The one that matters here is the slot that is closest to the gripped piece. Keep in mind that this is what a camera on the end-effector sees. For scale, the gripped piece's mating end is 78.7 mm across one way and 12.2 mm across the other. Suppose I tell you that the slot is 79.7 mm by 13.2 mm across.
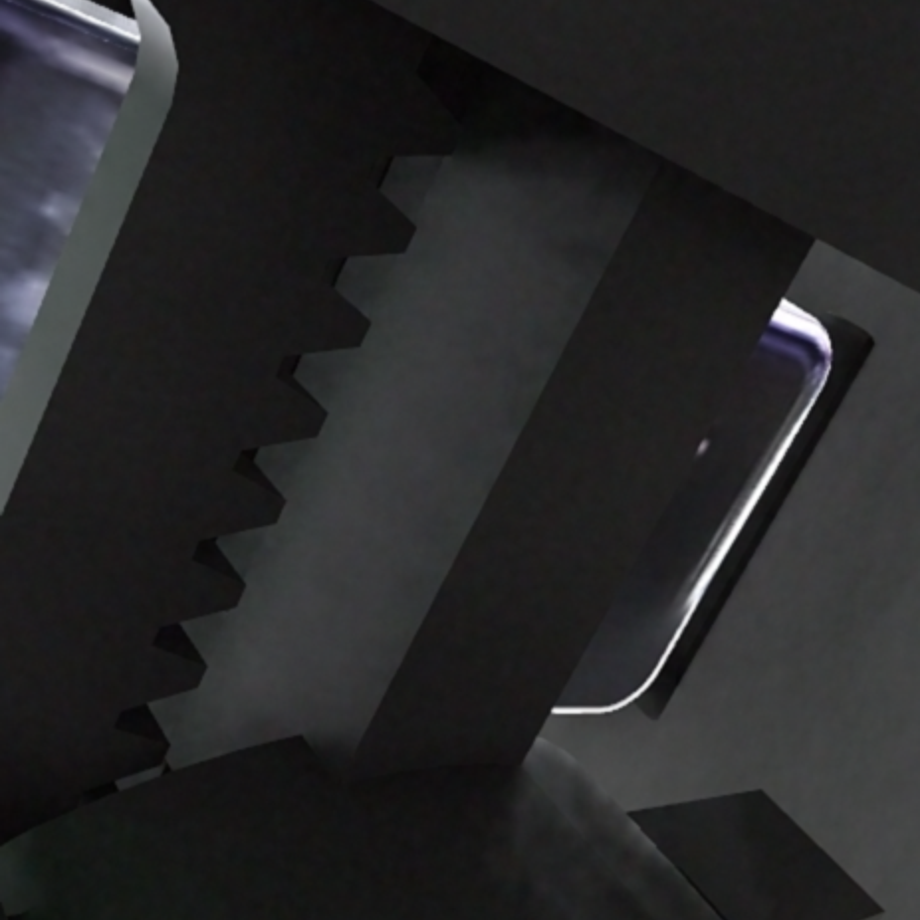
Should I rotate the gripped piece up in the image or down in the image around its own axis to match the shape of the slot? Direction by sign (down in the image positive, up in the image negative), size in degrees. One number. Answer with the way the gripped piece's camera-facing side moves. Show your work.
Across its leading end, its midline runs from [631, 674] to [816, 348]
Matched to the slot, that would run from [632, 674] to [816, 348]
So it's rolled about 0°
Answer: 0
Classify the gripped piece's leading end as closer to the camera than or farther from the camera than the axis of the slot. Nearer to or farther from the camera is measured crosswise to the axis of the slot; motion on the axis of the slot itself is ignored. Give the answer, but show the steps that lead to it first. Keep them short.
Leading end at [720, 517], slot at [737, 520]
Gap along the axis ≈ 1.9 mm
Pushed straight in, it lands at [727, 518]
Its miss has a component of 10.2 px farther from the camera
Scale that way ≈ 4.45 px/mm
Offset = 10.2 / 4.45 = 2.3 mm
Answer: farther
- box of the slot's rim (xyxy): [613, 305, 878, 725]
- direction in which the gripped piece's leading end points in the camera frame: [0.68, 0.17, 0.71]
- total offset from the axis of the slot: 2.3 mm
